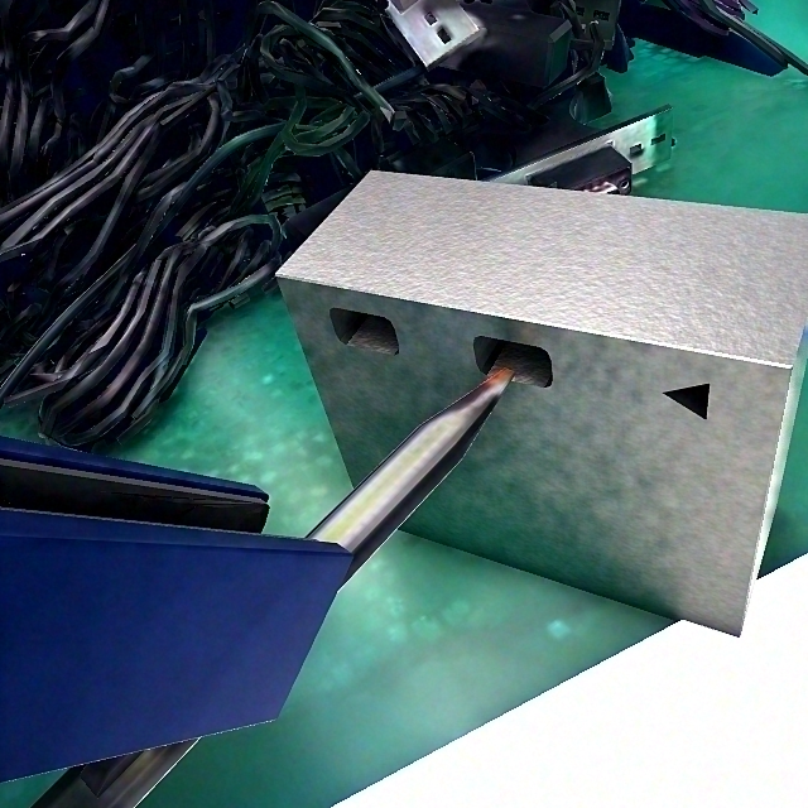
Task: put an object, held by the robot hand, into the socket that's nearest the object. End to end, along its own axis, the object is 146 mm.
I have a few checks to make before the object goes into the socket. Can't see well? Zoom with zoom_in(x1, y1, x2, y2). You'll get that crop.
zoom_in(440, 280, 680, 520)
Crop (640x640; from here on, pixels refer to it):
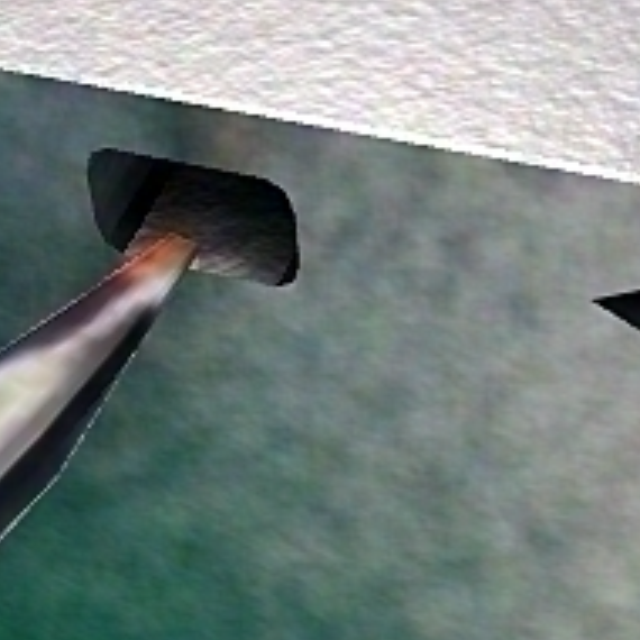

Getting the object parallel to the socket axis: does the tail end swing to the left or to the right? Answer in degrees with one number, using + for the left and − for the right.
-12

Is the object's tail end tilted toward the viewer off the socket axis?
No

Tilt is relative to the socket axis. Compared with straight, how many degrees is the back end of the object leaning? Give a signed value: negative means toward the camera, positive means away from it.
+7°

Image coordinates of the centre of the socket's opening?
(191, 217)

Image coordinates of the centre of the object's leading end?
(185, 242)

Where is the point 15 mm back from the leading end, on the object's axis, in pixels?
(51, 379)

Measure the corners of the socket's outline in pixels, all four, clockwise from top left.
(81, 143), (292, 183), (301, 292), (99, 248)

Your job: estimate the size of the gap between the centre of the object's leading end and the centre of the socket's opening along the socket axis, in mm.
2 mm

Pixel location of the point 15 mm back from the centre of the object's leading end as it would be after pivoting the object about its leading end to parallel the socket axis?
(97, 393)

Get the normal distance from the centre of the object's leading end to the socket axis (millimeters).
1 mm
